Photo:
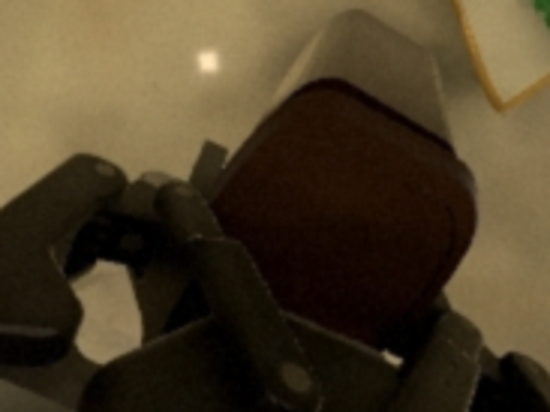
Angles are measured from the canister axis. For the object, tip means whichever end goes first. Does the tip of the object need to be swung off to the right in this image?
Yes.
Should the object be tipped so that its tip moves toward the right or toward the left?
Its tip should move toward the right.
